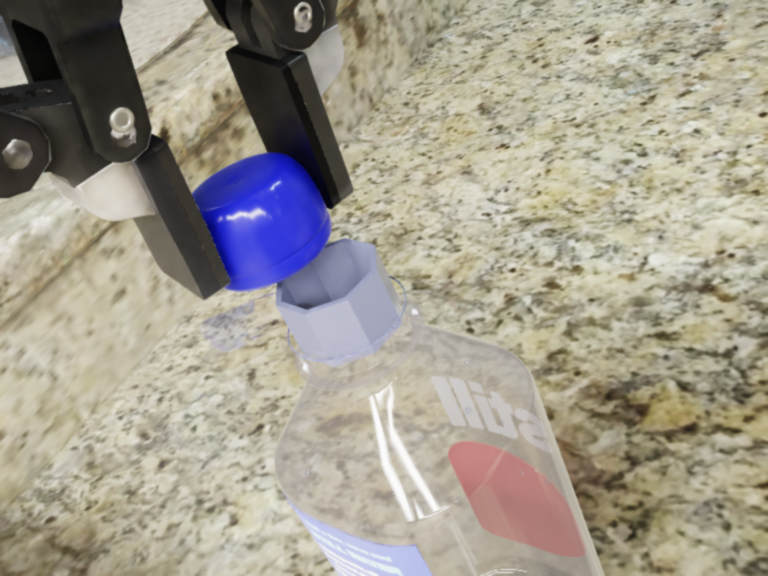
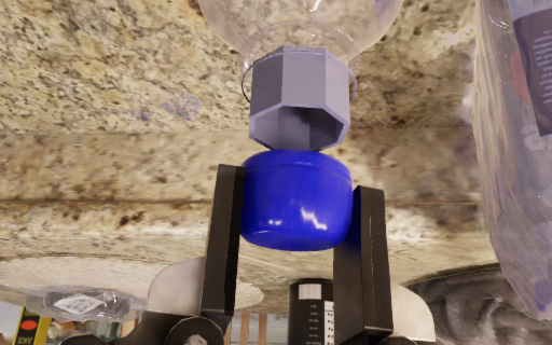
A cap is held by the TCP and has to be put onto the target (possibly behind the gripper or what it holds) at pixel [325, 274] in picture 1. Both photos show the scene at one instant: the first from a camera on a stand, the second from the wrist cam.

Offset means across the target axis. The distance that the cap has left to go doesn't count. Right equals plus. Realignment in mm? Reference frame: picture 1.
8.2 mm

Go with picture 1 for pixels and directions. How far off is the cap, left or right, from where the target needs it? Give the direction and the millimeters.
8.2 mm left

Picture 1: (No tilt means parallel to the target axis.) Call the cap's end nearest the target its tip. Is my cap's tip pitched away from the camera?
No.

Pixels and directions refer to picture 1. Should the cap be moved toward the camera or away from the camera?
toward the camera
